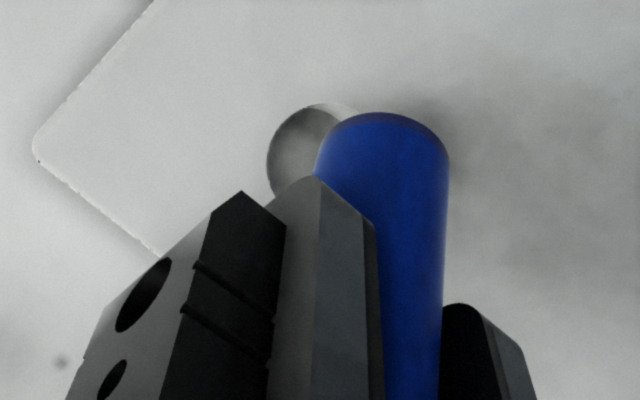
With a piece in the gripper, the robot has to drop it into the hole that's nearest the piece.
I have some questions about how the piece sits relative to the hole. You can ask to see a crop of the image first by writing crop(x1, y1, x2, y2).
crop(220, 50, 480, 310)
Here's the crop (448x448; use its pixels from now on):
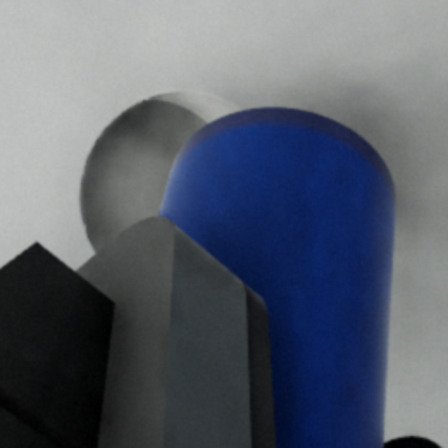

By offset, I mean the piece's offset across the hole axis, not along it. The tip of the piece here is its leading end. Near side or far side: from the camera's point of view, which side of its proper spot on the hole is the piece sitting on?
Far side

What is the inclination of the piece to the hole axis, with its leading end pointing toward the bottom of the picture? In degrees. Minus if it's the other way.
-41

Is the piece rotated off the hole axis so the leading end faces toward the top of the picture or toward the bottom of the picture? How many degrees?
up, 41°

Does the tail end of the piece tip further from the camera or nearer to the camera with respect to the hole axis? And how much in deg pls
nearer, 19°

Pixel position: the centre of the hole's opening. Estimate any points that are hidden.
(183, 196)

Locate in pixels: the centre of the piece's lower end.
(281, 195)

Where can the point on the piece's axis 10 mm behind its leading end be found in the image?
(265, 294)

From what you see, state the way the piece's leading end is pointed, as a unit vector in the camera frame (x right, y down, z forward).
[0.17, -0.69, 0.71]

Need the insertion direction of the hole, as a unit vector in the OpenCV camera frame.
[-0.23, -0.10, 0.97]

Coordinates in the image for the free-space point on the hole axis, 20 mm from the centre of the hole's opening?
(257, 210)

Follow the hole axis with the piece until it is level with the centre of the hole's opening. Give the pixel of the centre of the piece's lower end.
(230, 188)

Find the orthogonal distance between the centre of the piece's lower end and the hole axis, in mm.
4.0 mm
